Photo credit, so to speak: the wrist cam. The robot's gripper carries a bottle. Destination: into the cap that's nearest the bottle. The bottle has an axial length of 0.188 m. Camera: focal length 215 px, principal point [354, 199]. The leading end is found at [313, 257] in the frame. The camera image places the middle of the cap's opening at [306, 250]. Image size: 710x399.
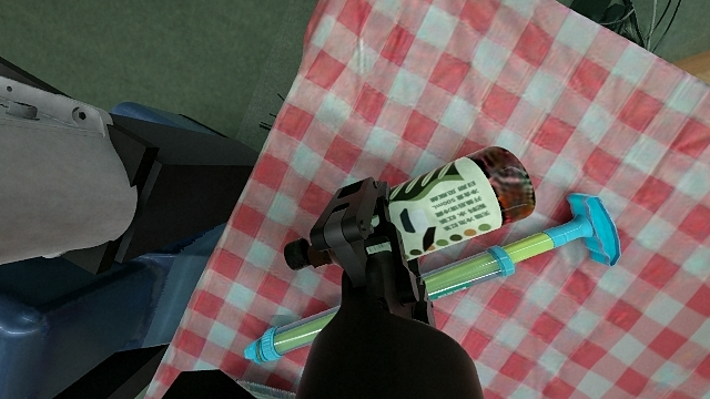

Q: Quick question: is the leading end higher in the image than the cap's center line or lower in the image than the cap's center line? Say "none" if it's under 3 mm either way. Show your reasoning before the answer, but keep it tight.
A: Leading end at [313, 257], cap at [306, 250]
Gap along the axis ≈ 3.2 mm
Pushed straight in, it lands at [310, 258]
Its miss has a component of 8.3 px down in the image
Scale that way ≈ 1.03 px/mm
Offset = 8.3 / 1.03 = 8.1 mm
=> lower
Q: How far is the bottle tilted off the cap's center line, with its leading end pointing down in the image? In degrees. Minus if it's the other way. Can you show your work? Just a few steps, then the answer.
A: Leading end at [313, 257]
50 mm back along its center line: [359, 238]
If it were straight, that would be at [359, 237]
The difference has a component of 1.3 px down in the image
At about 1.06 px/mm, that's 1.3 / 1.06 = 1.2 mm
Its back end leans asin(1.2 / 50) = 1° that way, so its leading end points up in the image
=> -1
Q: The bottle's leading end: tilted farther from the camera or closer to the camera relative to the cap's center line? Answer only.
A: farther
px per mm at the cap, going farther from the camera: 0.4
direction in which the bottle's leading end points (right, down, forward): [-0.90, 0.39, 0.18]
